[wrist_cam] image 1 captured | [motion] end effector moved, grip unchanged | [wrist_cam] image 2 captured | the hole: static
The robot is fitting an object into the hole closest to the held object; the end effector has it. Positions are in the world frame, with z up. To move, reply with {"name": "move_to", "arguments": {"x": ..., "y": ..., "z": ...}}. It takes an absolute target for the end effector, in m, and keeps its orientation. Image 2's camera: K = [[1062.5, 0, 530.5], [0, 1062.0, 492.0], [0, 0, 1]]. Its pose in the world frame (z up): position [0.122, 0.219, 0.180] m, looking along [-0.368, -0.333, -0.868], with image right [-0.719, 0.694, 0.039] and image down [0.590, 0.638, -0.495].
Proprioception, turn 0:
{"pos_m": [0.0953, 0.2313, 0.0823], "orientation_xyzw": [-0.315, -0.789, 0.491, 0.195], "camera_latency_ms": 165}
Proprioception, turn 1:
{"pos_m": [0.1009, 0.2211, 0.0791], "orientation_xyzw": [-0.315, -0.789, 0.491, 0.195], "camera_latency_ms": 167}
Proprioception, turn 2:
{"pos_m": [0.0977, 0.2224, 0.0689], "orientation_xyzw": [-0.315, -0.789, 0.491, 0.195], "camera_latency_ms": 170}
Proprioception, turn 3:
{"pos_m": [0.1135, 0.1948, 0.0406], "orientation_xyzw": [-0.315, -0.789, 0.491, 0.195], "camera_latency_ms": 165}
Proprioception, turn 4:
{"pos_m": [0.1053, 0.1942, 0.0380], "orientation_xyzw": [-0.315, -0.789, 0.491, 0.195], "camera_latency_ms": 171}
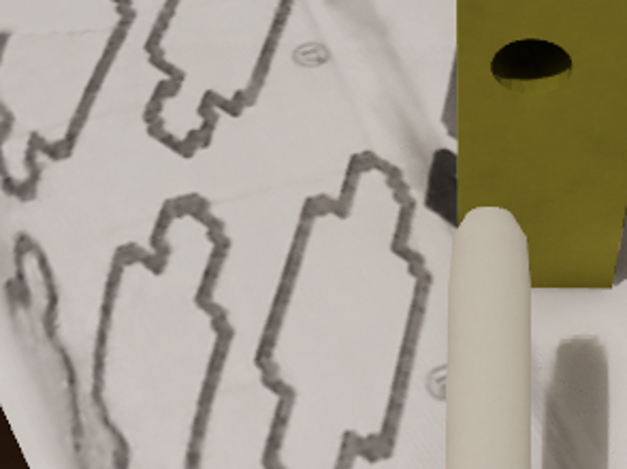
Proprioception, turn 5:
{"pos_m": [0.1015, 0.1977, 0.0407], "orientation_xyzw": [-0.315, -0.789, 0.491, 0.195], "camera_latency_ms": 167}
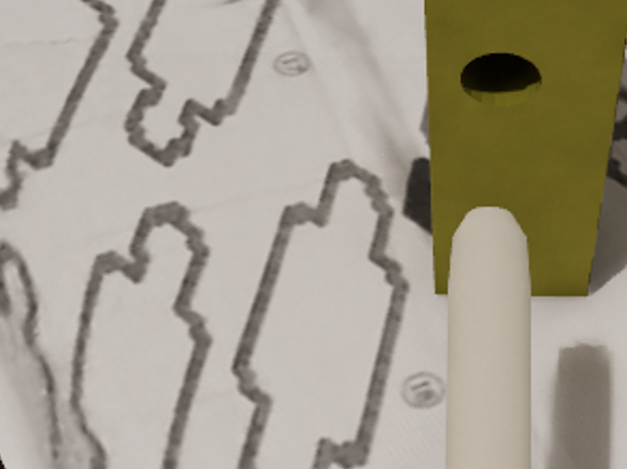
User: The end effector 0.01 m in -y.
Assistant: {"name": "move_to", "arguments": {"x": 0.1015, "y": 0.1877, "z": 0.0407}}

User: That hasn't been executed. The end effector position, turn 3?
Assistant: [0.1135, 0.1948, 0.0406]
